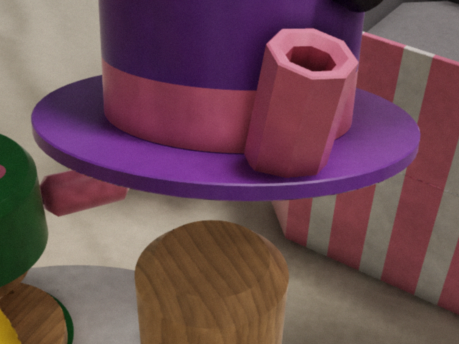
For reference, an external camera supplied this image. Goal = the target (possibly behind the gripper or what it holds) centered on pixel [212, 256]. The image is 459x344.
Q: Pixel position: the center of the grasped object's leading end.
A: (228, 126)

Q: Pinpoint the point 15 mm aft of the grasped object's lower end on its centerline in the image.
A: (231, 50)

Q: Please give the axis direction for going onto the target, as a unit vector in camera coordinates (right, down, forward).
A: [-0.06, 0.72, 0.69]

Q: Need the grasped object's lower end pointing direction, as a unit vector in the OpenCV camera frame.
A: [-0.06, 0.87, 0.49]

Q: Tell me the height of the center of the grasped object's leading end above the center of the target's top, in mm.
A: 39.0 mm

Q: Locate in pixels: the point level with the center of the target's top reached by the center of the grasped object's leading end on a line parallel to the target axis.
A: (224, 267)

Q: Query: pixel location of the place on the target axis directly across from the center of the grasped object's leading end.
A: (214, 116)

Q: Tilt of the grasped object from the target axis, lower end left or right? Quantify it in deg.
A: 0°

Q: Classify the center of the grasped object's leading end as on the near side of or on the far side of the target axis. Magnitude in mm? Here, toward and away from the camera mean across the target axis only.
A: near side, 3.7 mm

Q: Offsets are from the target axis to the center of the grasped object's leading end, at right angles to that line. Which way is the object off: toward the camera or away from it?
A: Toward the camera, 3.7 mm.

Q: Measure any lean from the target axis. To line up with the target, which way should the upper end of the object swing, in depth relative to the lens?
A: Toward the lens

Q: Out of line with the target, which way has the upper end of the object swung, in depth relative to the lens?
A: Away from the lens

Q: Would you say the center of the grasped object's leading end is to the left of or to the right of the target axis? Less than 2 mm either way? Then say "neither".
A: right

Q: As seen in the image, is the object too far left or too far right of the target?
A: Too far right

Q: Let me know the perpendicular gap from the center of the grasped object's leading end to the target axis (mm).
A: 4.8 mm
